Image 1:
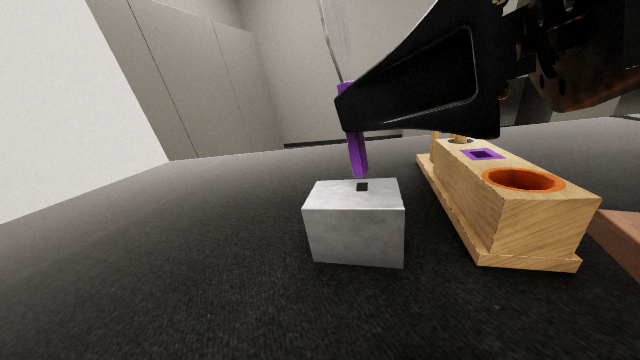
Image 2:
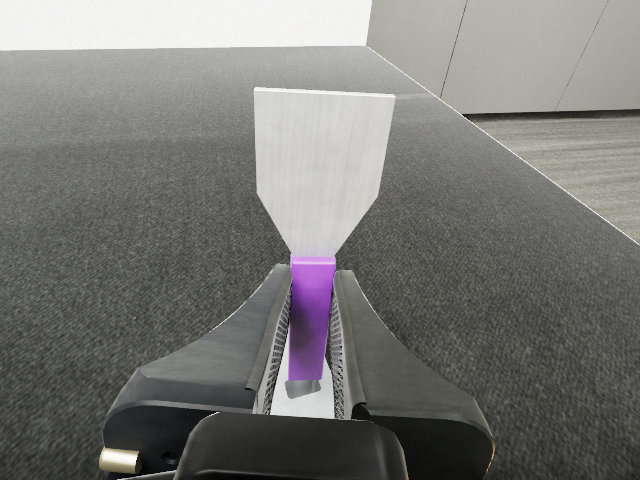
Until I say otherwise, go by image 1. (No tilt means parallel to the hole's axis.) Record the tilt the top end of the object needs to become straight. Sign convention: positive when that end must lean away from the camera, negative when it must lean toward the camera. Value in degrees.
-2°
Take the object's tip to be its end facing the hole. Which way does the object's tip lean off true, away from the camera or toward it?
Toward
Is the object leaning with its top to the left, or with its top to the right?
Top to the left
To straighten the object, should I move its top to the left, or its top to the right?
Top to the right
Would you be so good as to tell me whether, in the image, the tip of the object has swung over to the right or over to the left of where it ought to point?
It has swung 4° over to the right.
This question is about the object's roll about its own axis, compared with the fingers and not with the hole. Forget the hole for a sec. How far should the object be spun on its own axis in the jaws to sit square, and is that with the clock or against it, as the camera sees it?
6 degrees with the clock
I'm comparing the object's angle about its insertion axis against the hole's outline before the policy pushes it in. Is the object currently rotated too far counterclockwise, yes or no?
No.
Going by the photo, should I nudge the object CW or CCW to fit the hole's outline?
Nudge it 15° CCW.
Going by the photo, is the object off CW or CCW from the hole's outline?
It's off 15° CW.
